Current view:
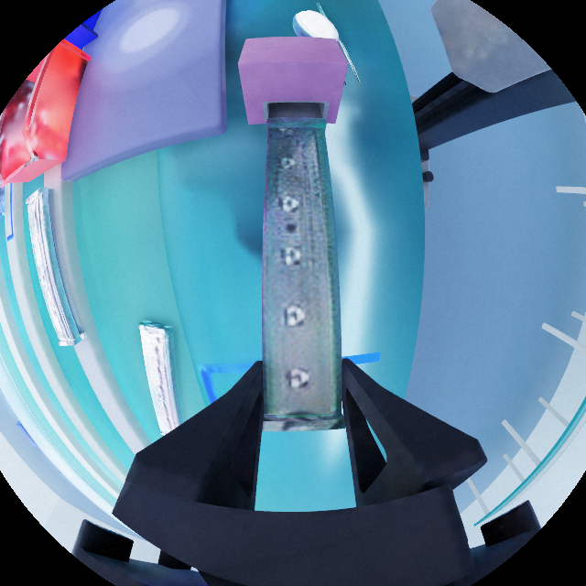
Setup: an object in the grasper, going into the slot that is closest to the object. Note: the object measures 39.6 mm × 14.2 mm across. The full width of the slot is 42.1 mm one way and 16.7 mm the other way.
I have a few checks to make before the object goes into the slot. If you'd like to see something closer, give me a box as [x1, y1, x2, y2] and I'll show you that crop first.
[140, 50, 450, 360]
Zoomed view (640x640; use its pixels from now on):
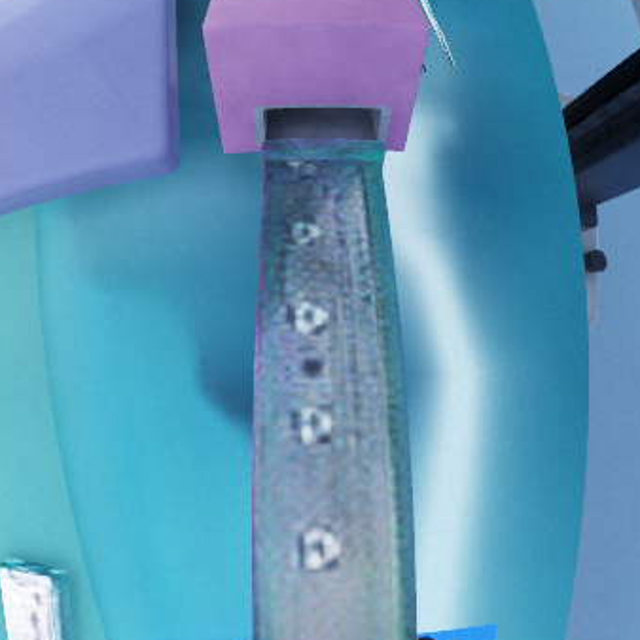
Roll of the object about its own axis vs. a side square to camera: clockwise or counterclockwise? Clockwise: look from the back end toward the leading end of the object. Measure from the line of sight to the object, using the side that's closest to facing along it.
Clockwise
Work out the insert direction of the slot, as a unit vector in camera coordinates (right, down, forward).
[-0.04, -0.99, 0.16]
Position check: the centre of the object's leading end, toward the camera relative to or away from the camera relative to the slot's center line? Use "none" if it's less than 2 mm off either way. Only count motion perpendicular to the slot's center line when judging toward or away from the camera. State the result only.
Toward
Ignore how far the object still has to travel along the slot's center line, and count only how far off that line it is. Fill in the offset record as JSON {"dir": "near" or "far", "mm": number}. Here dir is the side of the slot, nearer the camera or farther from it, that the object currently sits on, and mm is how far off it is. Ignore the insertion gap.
{"dir": "near", "mm": 3}
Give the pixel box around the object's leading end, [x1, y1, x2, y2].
[262, 138, 384, 169]
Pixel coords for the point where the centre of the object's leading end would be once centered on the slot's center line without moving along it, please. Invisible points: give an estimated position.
(324, 158)
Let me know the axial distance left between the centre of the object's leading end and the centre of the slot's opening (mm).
21 mm
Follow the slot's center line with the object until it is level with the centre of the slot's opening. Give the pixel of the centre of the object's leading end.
(320, 118)
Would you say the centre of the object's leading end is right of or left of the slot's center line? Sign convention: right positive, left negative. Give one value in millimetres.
0
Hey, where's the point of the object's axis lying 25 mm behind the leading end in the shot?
(325, 201)
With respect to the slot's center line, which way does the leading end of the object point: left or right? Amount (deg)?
Right, 1°
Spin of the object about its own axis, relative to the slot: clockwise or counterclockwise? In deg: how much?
0°
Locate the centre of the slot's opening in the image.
(322, 124)
